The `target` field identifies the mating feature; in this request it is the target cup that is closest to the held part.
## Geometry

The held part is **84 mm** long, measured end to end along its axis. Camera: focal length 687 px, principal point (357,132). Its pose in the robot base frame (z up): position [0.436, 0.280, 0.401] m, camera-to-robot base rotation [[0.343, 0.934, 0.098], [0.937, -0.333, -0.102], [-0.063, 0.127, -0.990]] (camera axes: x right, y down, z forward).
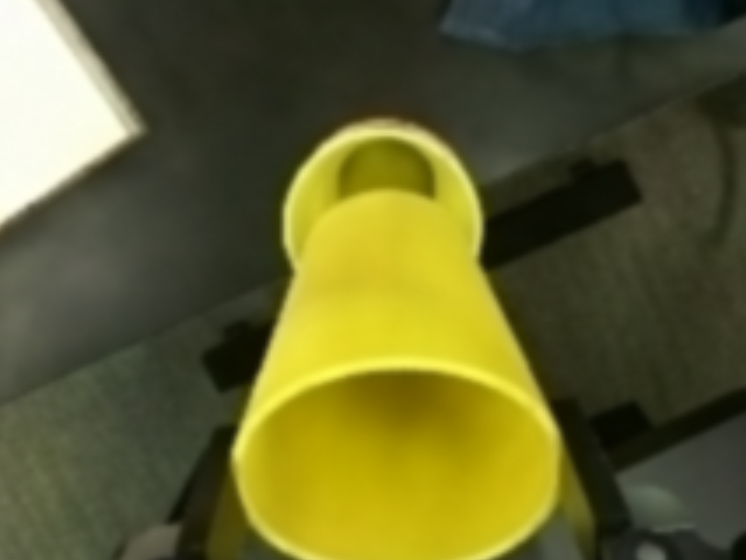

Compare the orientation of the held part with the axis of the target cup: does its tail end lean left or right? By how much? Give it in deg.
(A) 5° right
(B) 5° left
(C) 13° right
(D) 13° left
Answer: A

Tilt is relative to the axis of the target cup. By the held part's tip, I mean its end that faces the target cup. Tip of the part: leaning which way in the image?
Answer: Left

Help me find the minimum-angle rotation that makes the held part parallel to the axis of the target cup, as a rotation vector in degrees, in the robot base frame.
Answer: [-4, -21, 0]

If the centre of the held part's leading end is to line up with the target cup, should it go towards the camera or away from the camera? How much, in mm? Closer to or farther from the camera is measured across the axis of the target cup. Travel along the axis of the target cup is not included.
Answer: 0.6 mm away

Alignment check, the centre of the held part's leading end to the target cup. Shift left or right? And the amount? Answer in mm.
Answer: 2.5 mm left

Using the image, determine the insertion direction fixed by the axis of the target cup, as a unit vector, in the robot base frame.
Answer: [0.00, 0.00, -1.00]

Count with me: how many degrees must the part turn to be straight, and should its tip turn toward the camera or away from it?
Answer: 21 degrees, away from the camera.

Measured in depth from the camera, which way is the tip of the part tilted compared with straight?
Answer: Toward the camera

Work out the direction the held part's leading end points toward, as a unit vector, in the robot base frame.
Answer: [-0.36, 0.07, -0.93]
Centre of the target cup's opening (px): (381,228)
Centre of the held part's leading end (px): (386,256)
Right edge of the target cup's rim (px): (475,237)
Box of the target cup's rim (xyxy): [289, 136, 475, 317]
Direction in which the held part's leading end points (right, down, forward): [0.00, -0.47, 0.88]
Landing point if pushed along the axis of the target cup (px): (388,227)
